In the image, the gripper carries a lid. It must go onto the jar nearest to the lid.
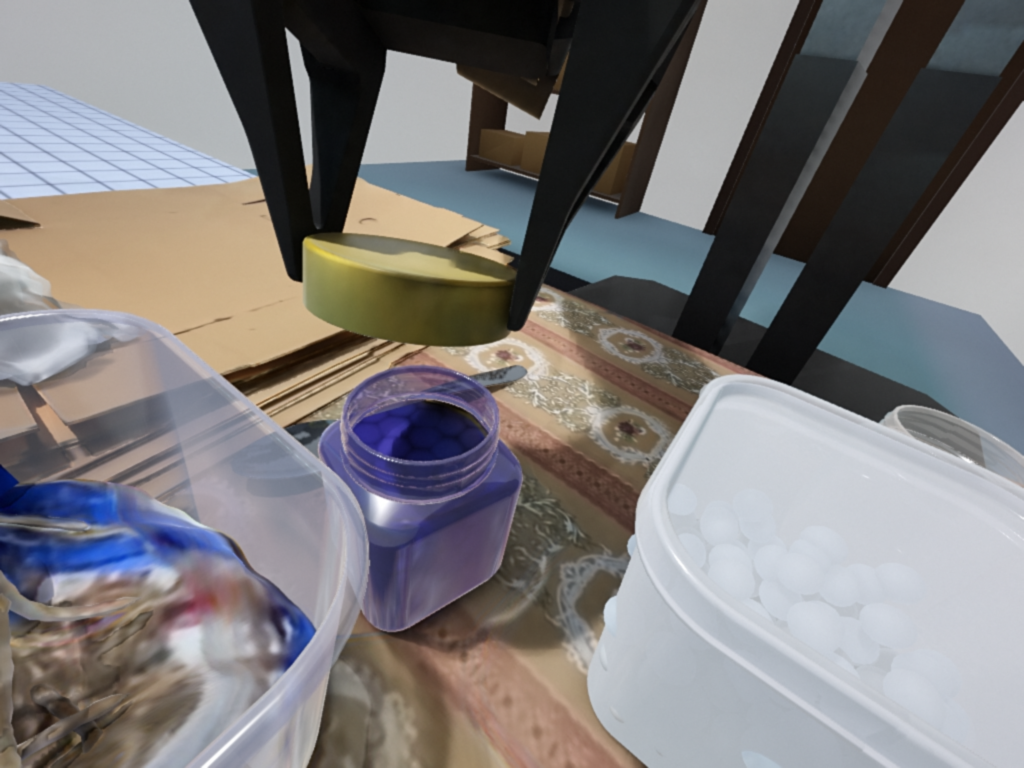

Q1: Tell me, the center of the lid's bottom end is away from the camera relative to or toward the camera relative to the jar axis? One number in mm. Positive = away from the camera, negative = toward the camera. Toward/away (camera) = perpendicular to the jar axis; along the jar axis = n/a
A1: -0.3
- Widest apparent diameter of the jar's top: 157 px
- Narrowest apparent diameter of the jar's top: 100 px
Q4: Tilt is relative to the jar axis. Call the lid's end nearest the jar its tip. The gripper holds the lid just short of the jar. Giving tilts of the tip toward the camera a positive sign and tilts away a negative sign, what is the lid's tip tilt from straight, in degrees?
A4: +12°
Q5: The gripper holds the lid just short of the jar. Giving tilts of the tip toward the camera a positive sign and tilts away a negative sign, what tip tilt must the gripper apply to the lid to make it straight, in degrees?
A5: -12°
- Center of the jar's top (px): [424, 407]
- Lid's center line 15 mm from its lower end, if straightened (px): [415, 259]
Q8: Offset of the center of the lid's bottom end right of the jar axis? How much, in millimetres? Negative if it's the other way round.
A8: -4.1
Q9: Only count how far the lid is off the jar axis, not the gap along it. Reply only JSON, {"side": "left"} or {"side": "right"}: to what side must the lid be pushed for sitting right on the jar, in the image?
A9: {"side": "right"}
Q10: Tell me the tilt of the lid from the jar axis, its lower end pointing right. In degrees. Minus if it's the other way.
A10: -4
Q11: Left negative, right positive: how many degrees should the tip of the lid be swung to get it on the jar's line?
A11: 4°
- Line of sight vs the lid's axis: 74°
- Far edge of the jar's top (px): [425, 364]
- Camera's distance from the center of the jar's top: 14.5 cm
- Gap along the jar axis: 36.5 mm
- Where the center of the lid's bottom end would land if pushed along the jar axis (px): [411, 407]
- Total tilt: 12°
